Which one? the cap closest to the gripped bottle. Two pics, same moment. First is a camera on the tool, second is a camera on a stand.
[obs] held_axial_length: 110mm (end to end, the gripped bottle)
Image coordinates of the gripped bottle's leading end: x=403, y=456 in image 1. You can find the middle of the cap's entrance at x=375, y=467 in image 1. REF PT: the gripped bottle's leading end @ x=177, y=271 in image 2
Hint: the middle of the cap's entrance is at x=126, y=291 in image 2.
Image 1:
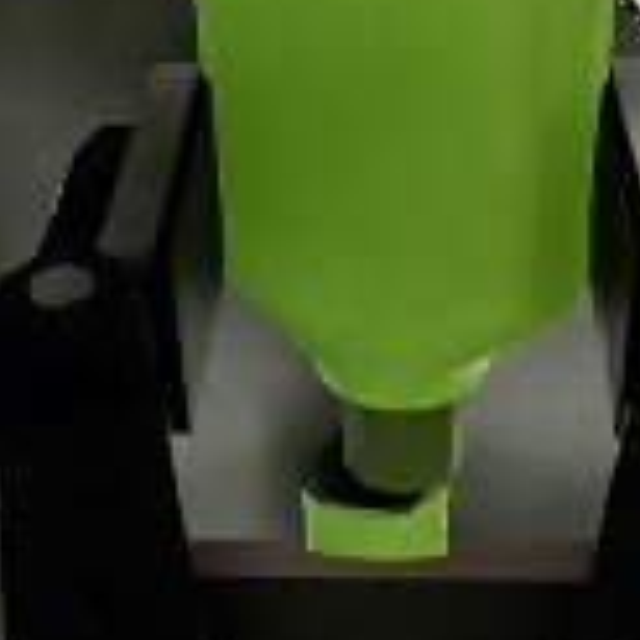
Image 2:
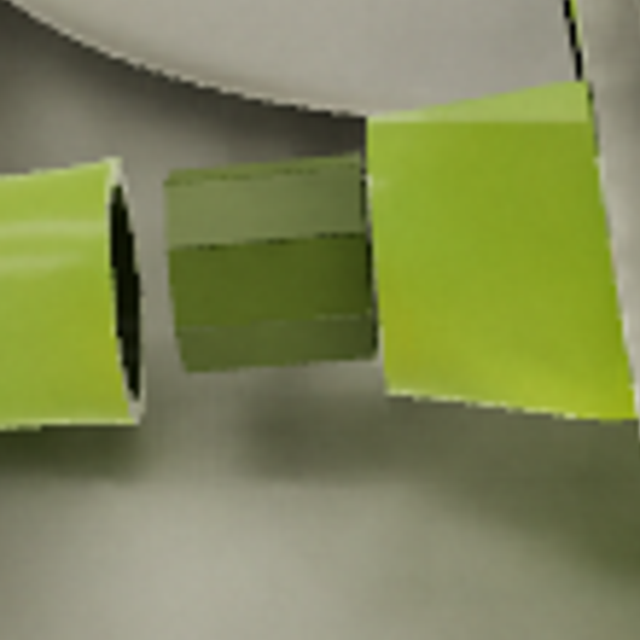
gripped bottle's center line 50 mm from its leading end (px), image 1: x=400, y=76
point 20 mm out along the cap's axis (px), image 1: x=372, y=336
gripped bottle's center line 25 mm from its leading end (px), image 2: x=533, y=242
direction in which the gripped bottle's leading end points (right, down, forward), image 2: [-0.98, 0.08, 0.16]
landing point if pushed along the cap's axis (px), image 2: x=117, y=276
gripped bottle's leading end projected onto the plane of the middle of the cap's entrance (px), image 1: x=403, y=483

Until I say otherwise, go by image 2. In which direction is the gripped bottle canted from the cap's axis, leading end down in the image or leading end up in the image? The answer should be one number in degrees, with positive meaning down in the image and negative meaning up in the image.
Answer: 0

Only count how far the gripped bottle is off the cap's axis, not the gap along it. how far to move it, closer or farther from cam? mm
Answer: farther, 5 mm
